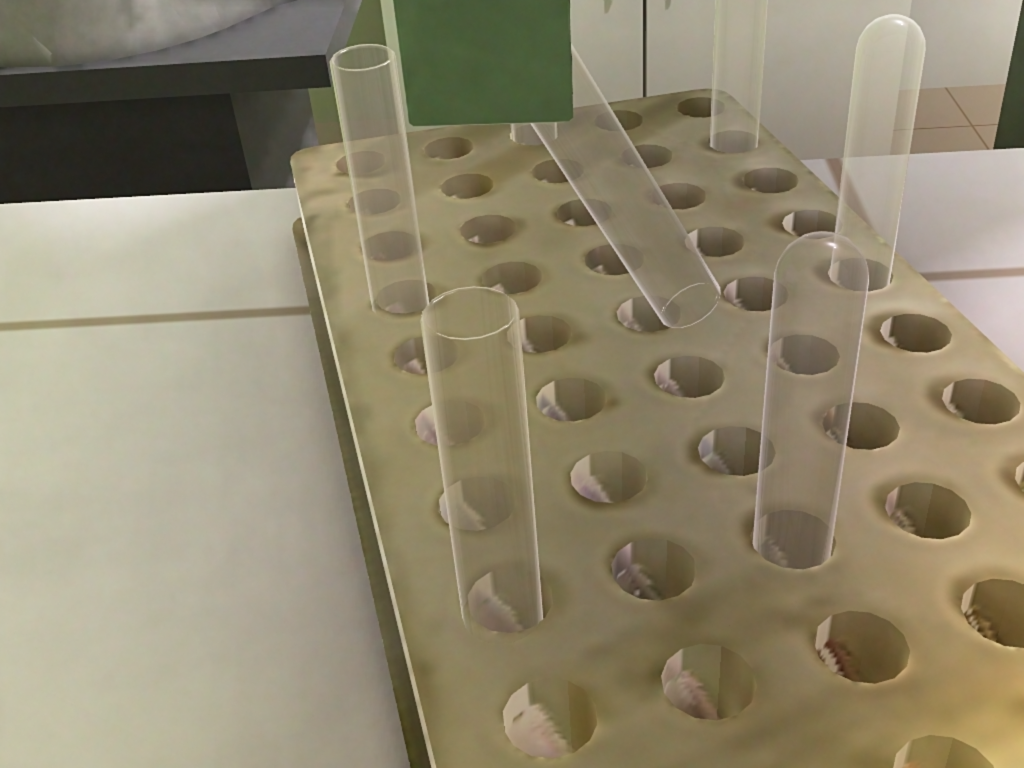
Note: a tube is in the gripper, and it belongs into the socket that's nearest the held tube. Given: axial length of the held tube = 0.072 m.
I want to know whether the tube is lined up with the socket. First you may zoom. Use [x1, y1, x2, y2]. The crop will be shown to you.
[420, 40, 860, 480]
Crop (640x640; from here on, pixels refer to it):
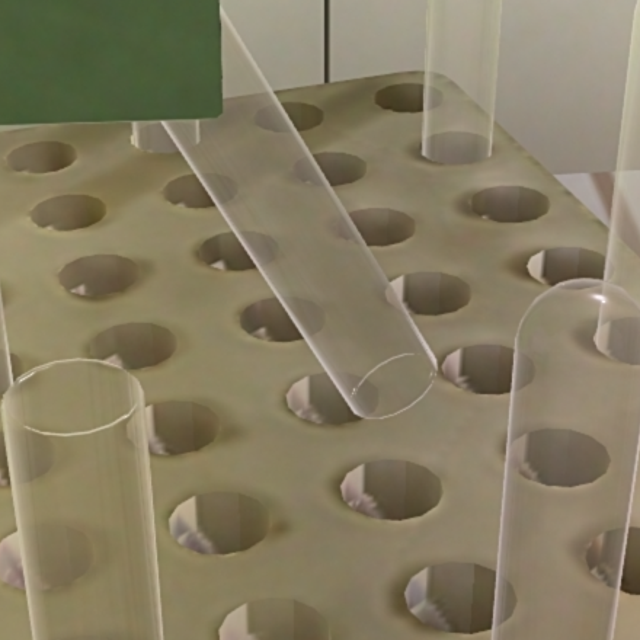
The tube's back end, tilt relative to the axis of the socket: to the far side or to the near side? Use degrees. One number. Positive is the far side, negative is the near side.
-5.2
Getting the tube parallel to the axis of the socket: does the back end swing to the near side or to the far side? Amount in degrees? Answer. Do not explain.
5.2° to the far side
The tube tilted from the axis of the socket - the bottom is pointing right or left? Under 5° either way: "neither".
Right
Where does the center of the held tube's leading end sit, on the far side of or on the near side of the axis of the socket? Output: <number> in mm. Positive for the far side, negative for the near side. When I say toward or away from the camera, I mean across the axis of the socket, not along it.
+1
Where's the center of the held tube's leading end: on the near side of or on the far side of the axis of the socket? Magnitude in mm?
1 mm to the far side
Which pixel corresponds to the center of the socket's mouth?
(391,489)
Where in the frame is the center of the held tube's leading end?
(394,385)
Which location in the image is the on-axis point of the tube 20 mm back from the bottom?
(313,258)
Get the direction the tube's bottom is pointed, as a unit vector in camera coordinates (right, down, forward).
[0.53, 0.66, 0.53]
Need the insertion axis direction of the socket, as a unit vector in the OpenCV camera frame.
[0.07, 0.79, 0.61]
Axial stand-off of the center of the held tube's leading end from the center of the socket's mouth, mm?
15 mm
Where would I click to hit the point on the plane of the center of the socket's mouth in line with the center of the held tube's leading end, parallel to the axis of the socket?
(391,486)
